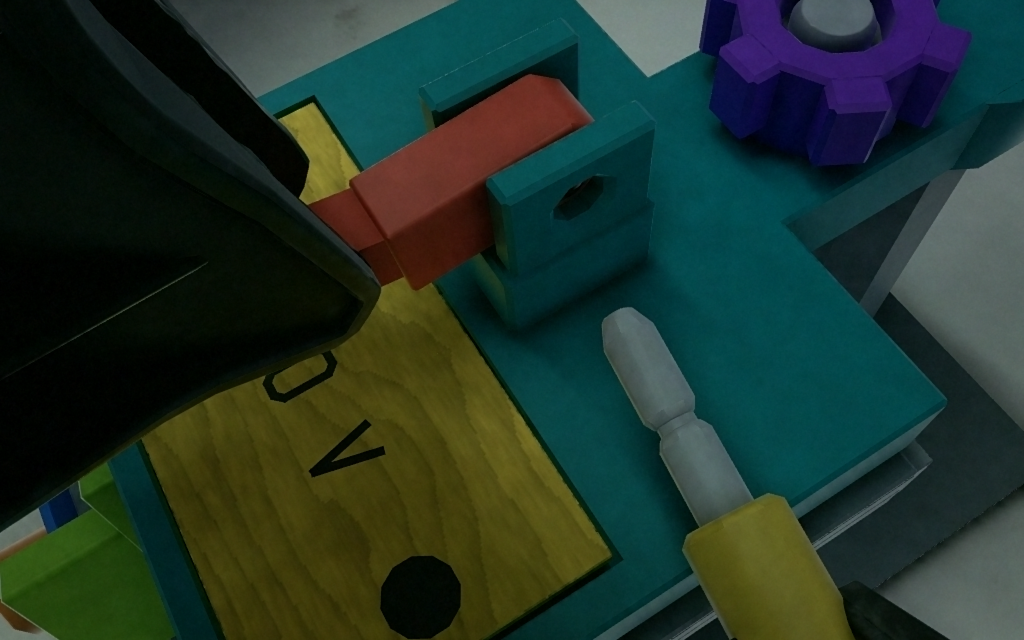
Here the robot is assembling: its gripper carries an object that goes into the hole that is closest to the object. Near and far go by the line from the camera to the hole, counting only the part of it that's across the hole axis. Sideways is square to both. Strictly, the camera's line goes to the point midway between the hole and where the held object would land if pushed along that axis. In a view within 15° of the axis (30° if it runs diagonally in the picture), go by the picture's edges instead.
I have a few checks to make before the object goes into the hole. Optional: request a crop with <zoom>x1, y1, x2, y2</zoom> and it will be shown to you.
<zoom>370, 90, 800, 520</zoom>
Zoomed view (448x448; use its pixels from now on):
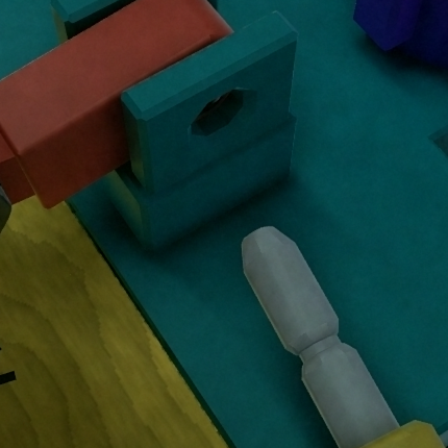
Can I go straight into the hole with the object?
Not yet. Tilt the object's tail end 7.3° to the right and 6.2° nearer to the camera, pivoting on its leading end. Move the object 6.4 mm to the right. Then guide it straight in.
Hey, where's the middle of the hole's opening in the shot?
(222, 118)
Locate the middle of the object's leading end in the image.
(256, 234)
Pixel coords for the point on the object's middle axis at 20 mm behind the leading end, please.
(323, 355)
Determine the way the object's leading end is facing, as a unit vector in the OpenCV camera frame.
[-0.43, -0.85, 0.31]
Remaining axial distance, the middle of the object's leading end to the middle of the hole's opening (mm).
18.9 mm
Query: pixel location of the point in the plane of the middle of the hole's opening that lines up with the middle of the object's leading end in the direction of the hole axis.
(188, 143)
